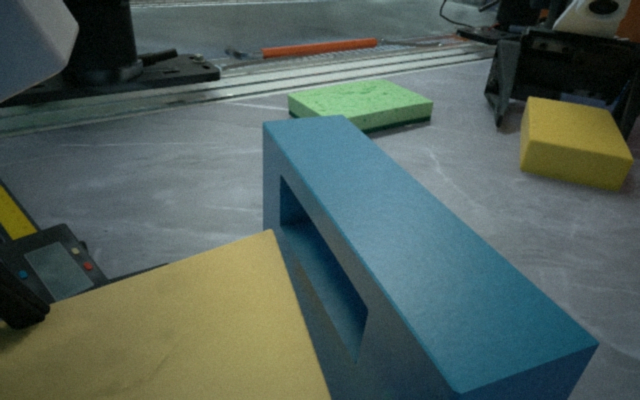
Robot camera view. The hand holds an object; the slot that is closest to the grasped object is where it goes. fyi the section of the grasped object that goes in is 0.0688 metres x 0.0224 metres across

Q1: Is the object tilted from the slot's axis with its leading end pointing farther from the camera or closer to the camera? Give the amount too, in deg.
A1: 14° closer
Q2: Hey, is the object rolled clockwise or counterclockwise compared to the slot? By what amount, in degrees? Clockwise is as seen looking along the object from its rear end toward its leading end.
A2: 0°
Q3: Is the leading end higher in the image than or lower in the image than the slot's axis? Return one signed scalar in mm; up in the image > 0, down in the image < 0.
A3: -17.9
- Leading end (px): [305, 319]
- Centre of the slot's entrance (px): [313, 256]
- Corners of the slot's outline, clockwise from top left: [280, 172], [368, 306], [358, 369], [279, 224]
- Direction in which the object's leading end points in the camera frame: [0.94, -0.31, 0.13]
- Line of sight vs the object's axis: 89°
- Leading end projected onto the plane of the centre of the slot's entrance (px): [326, 314]
